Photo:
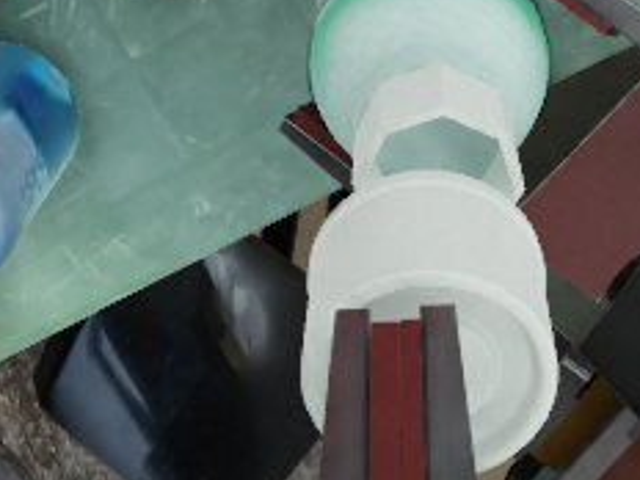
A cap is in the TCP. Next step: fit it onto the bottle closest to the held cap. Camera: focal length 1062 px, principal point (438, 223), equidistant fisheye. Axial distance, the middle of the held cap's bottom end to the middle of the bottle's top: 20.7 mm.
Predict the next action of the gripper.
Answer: Tilt the cap's back end 4° away from the camera, pivoting on its leading end. Shift the cap 2.6 mm right and 1.8 mm toward the camera. Then push it straight on.

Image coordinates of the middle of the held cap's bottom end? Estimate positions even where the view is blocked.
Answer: (426, 272)

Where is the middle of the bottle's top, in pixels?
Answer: (439, 185)

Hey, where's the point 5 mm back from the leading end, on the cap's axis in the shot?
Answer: (426, 291)

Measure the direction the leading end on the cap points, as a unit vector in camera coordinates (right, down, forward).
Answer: [-0.02, -0.45, 0.89]

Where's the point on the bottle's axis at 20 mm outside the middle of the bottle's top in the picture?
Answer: (445, 257)

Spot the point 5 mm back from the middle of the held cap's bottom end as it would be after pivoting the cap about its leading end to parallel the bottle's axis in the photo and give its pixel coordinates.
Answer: (427, 294)

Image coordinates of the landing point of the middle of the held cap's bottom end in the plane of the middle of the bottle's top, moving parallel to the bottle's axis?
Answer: (422, 197)

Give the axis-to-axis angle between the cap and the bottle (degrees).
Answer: 4
